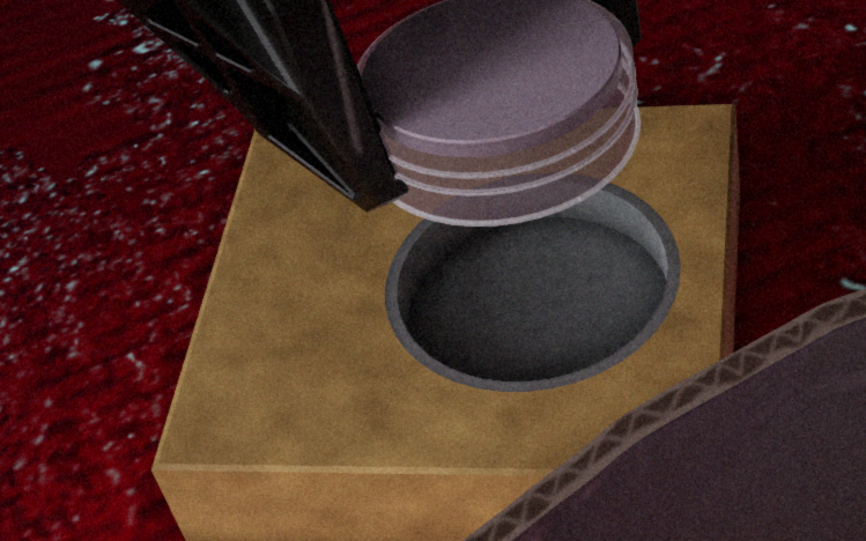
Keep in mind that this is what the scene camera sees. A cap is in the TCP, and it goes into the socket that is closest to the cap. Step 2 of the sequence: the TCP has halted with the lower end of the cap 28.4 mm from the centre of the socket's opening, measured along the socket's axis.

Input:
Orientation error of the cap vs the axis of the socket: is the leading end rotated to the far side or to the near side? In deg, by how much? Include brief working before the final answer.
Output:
If it were straight, the cap would be seen about 48° from end-on
It's seen about 53° from end-on
Its tail end leans 53 - 48 = 5° to the far side, so its leading end points to the near side
So: 5° to the near side
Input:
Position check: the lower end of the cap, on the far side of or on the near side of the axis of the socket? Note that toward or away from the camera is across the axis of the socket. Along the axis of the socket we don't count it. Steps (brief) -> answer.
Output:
Leading end at [503, 141], socket at [530, 276]
Gap along the axis ≈ 28.4 mm
Pushed straight in, it lands at [529, 279]
Its miss has a component of 3.2 px to the near side
Scale that way ≈ 4.79 px/mm
Offset = 3.2 / 4.79 = 0.7 mm
So: near side
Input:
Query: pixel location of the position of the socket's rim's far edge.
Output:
[513, 184]
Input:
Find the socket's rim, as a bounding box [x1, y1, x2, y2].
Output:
[397, 181, 667, 381]
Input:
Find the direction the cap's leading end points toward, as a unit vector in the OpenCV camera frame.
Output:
[0.17, 0.71, 0.68]
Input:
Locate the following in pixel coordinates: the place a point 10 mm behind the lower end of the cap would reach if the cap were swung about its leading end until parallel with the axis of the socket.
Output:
[492, 86]
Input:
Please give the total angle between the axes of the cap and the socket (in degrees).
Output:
5
